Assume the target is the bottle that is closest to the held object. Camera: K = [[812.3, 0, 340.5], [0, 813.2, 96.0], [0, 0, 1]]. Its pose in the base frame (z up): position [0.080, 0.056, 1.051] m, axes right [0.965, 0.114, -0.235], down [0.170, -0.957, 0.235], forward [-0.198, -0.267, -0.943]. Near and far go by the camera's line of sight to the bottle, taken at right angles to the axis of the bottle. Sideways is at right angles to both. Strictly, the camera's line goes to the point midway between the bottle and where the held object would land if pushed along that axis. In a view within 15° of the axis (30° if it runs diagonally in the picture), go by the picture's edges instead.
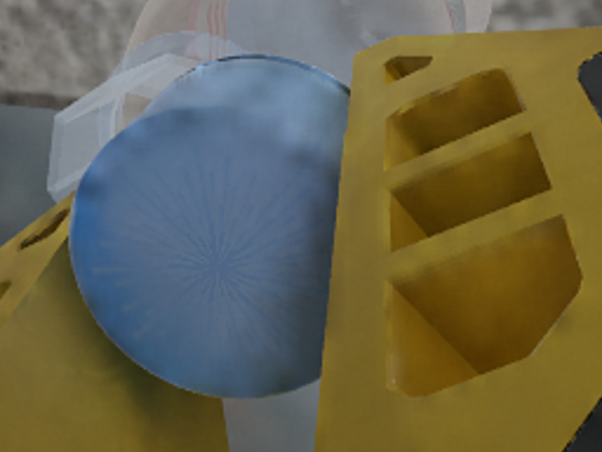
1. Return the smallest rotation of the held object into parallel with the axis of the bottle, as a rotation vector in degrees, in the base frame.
[-3, -5, 0]
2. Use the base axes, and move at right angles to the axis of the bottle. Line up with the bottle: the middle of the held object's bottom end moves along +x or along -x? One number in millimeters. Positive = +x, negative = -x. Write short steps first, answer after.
Move down in the image ≈ -10.6 mm, along [0.75, -0.67, 0.00]
Move farther from the camera ≈ 15.3 mm, along [-0.67, -0.75, 0.00]
x: -10.6 × 0.75 + 15.3 × -0.67 = -18.2 mm
Final answer: -18.2
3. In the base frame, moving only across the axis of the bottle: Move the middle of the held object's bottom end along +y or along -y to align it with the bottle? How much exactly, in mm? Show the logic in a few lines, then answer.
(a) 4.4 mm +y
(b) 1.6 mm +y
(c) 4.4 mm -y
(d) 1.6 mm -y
Move down in the image ≈ -10.6 mm, along [0.75, -0.67, 0.00]
Move farther from the camera ≈ 15.3 mm, along [-0.67, -0.75, 0.00]
y: -10.6 × -0.67 + 15.3 × -0.75 = -4.4 mm
Final answer: c
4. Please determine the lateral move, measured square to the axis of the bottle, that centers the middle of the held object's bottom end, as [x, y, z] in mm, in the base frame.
[-18.1, -4.3, 0.0]
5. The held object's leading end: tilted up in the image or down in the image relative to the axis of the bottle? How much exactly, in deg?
up, 5 deg
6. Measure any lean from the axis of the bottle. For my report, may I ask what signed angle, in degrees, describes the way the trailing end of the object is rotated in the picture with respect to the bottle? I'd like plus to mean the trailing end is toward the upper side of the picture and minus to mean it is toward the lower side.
-5°
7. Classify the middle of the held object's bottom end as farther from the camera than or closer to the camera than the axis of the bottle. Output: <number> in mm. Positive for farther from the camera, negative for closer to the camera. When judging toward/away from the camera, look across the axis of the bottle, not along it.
-15.3
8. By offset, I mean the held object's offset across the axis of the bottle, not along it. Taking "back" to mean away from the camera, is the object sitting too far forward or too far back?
too far forward
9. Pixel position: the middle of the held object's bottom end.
[266, 187]
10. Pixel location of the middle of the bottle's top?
[138, 180]
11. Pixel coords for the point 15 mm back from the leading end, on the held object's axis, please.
[228, 248]
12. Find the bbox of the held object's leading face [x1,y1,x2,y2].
[134, 52, 404, 309]
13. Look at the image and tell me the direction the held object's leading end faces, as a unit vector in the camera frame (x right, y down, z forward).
[0.16, -0.29, 0.94]
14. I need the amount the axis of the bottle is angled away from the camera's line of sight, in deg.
34 deg
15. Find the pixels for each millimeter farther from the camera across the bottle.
6.8
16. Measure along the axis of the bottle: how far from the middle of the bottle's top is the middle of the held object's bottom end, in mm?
4.1 mm
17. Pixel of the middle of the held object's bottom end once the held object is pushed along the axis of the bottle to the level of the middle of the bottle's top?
[277, 175]
